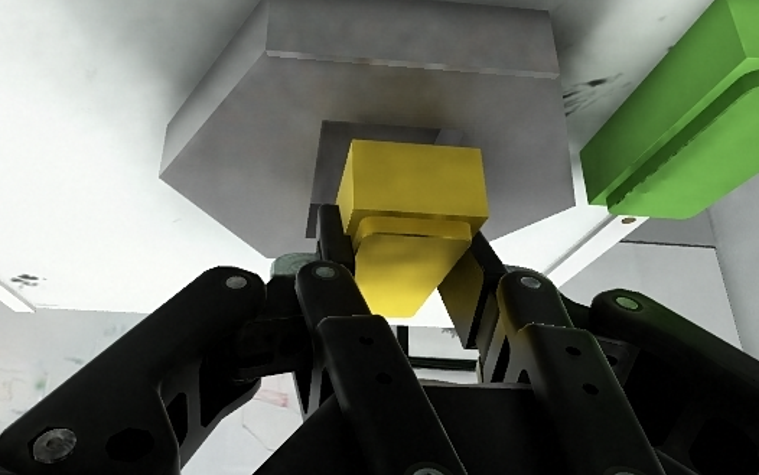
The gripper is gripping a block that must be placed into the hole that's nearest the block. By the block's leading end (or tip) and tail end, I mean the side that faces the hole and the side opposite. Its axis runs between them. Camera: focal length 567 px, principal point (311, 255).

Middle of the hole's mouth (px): (371, 193)
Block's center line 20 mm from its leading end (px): (391, 270)
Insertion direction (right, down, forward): [0.03, -0.91, 0.40]
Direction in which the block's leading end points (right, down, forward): [0.02, -0.91, 0.42]
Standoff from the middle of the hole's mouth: 7 mm
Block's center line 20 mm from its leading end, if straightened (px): (390, 271)
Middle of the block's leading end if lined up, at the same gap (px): (371, 214)
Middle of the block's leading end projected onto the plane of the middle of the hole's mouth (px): (388, 187)

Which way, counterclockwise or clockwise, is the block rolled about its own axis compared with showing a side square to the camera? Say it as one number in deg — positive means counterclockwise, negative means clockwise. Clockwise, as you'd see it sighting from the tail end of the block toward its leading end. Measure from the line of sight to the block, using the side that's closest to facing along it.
-13

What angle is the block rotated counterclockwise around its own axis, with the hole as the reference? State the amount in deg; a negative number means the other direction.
-1

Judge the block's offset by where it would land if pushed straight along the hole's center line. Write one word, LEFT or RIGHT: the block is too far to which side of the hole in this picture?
RIGHT

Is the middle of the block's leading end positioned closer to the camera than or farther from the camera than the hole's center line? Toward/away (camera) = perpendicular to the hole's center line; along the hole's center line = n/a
Closer

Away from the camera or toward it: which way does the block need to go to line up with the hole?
away
